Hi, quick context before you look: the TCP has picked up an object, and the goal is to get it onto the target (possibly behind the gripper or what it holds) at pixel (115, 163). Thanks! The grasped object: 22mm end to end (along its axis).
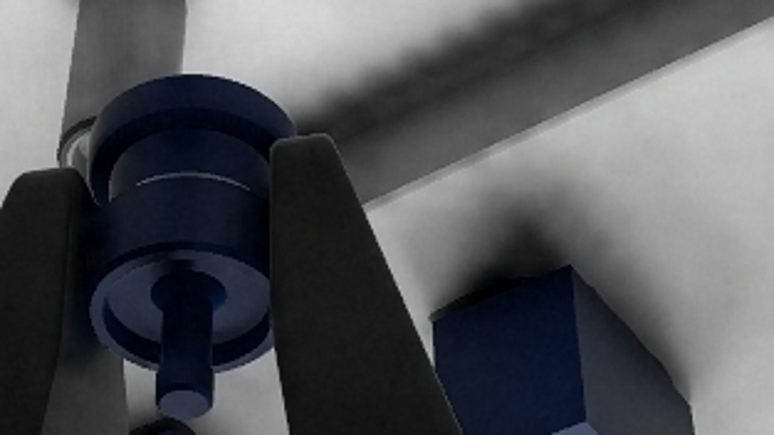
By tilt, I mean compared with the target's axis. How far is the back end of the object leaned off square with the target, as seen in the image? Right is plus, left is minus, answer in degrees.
1.5°

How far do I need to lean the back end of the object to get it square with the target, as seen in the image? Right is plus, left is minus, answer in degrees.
-1.5°

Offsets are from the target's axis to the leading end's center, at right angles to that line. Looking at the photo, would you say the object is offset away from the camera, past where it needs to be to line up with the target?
No

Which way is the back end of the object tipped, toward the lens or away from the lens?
Away from the lens

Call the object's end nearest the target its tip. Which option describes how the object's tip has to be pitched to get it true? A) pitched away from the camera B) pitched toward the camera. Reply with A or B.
A

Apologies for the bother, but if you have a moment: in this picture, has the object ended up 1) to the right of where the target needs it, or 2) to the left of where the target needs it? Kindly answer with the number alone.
1

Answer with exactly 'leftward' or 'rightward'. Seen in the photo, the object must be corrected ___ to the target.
leftward

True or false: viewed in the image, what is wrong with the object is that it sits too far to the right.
True
